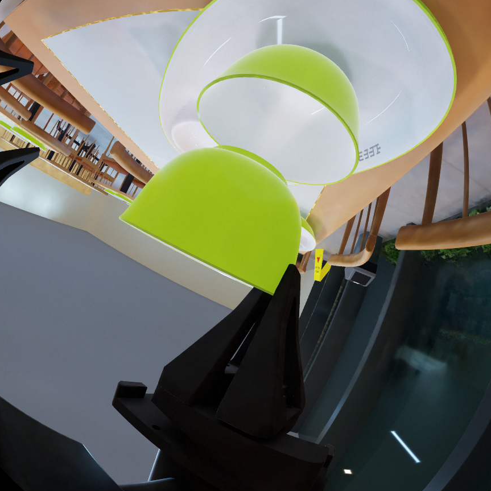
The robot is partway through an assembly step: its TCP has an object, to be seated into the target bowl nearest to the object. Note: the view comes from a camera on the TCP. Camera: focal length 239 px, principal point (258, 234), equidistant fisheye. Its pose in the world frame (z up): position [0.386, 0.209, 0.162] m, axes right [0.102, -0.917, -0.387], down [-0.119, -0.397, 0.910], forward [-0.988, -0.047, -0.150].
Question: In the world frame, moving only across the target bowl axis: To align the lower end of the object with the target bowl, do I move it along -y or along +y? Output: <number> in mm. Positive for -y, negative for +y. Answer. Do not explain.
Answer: 7.4

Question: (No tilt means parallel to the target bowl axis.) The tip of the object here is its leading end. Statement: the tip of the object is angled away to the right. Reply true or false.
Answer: true

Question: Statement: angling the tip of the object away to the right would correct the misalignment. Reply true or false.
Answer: false

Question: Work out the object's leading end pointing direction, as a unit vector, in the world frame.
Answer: [-0.07, -0.04, -1.00]

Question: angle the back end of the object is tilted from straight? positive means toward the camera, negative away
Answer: +4°

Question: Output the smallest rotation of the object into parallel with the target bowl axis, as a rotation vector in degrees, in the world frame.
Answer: [2, -4, 0]

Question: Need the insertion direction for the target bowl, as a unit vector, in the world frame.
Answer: [0.00, 0.00, -1.00]

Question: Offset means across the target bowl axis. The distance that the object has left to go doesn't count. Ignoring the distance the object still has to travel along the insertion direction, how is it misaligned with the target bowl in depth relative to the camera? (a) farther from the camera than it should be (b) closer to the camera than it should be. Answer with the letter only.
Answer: a

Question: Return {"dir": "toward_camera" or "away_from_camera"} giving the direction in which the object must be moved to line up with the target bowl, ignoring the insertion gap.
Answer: {"dir": "toward_camera"}

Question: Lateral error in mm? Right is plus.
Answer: -6.3 mm

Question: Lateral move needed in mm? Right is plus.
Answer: 6.3 mm
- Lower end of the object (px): (246, 174)
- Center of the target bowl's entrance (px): (272, 141)
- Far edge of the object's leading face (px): (240, 188)
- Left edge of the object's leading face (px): (207, 154)
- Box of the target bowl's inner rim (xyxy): [199, 78, 355, 183]
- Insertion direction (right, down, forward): [0.39, -0.91, 0.15]
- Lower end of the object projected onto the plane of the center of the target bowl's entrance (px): (260, 145)
